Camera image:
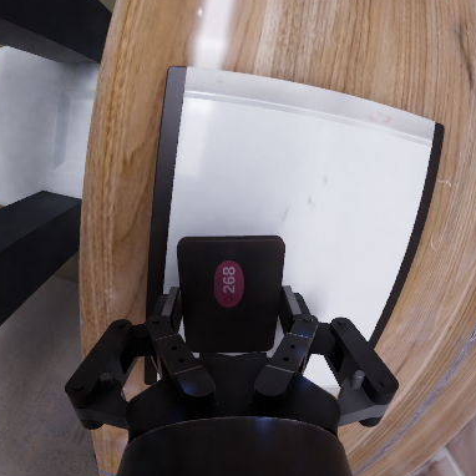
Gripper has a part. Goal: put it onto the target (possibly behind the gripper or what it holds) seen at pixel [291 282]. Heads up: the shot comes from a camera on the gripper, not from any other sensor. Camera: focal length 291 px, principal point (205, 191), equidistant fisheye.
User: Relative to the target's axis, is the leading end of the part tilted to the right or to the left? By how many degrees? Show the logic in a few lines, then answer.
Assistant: Leading end at (230, 299)
10 mm back along its center line: (230, 308)
If it were straight, that would be at (231, 307)
The difference has a component of 0.4 px to the left
At about 1.54 px/mm, that's 0.4 / 1.54 = 0.3 mm
Its tail end leans asin(0.3 / 10) = 2° that way, so its leading end points to the right
Final answer: right, 2°

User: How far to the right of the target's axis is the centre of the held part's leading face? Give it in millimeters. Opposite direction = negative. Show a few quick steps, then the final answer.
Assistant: Leading end at (230, 299), target at (291, 282)
Gap along the axis ≈ 20.1 mm
Pushed straight on, it lands at (229, 284)
Its miss has a component of 61.0 px to the left
Scale that way ≈ 1.35 px/mm
Offset = 61.0 / 1.35 = 45.2 mm
Final answer: -45.2

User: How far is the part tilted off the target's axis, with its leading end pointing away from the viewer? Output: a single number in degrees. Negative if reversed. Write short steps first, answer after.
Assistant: Leading end at (230, 299)
10 mm back along its center line: (230, 308)
If it were straight, that would be at (231, 307)
The difference has a component of 0.7 px away from the viewer
At about 1.24 px/mm, that's 0.7 / 1.24 = 0.6 mm
Its tail end leans asin(0.6 / 10) = 3° that way, so its leading end points toward the viewer
Final answer: -3

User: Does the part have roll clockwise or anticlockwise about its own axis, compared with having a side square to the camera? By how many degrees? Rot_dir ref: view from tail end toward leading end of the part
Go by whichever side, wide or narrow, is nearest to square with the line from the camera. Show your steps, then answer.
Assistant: Across its leading end, its midline runs from (182, 299) to (278, 297)
Square to the camera, that would run from (182, 300) to (278, 296)
So it's rolled about 2° clockwise
Final answer: clockwise, 2°

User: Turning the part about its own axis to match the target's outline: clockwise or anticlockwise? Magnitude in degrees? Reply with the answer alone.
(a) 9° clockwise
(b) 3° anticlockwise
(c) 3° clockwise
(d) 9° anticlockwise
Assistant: a

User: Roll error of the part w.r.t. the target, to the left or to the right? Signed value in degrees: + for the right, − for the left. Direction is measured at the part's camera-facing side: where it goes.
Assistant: -9

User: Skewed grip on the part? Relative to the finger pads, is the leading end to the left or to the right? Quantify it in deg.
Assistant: Unclear from this view: somewhere between 11° left and 19° right. I'd look again from closer, or from another side.
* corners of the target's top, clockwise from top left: (167, 63), (446, 124), (348, 394), (143, 384)
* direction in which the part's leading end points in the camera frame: [0.05, -0.28, 0.96]
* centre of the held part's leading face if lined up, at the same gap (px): (298, 297)
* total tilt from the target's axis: 4°
